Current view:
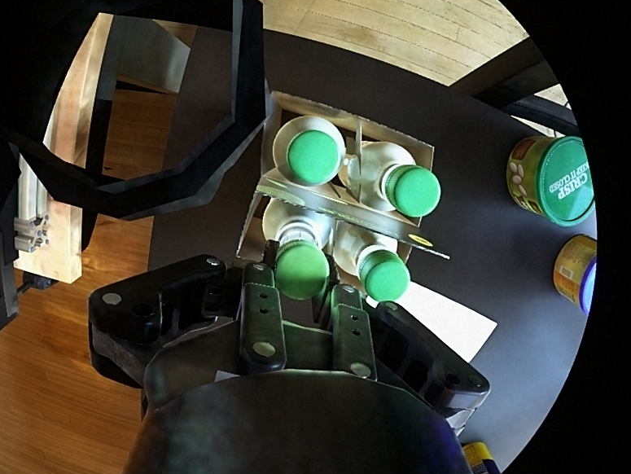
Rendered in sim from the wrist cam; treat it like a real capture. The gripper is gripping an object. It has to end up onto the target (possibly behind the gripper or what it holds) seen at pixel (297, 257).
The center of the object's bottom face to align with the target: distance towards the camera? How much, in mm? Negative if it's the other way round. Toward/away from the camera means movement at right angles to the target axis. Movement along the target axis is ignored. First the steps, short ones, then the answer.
Leading end at [298, 265], target at [297, 257]
Gap along the axis ≈ 7.8 mm
Pushed straight on, it lands at [298, 259]
Its miss has a component of 2.8 px away from the camera
Scale that way ≈ 1.87 px/mm
Offset = 2.8 / 1.87 = 1.5 mm
=> 1.5

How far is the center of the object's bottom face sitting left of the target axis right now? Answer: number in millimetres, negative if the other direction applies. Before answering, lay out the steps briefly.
Leading end at [298, 265], target at [297, 257]
Gap along the axis ≈ 7.8 mm
Pushed straight on, it lands at [298, 259]
Its miss has a component of 0.7 px right
Scale that way ≈ 1.97 px/mm
Offset = 0.7 / 1.97 = 0.4 mm
=> -0.4

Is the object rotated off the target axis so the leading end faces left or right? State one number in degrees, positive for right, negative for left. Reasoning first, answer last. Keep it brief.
Leading end at [298, 265]
10 mm back along its center line: [300, 269]
If it were straight, that would be at [299, 272]
The difference has a component of 1.3 px right
At about 2.17 px/mm, that's 1.3 / 2.17 = 0.6 mm
Its rear end leans asin(0.6 / 10) = 3° that way, so its leading end points left
=> -3

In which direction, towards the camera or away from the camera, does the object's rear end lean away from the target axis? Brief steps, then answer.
If it were straight, the object would be seen about 20° from end-on
It's seen about 12° from end-on
Its rear end leans 20 - 12 = 8° towards the camera, so its leading end points away from the camera
=> Towards
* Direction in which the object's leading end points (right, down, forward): [-0.10, -0.20, 0.97]
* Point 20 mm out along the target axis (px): [298, 271]
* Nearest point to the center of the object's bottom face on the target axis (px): [298, 262]
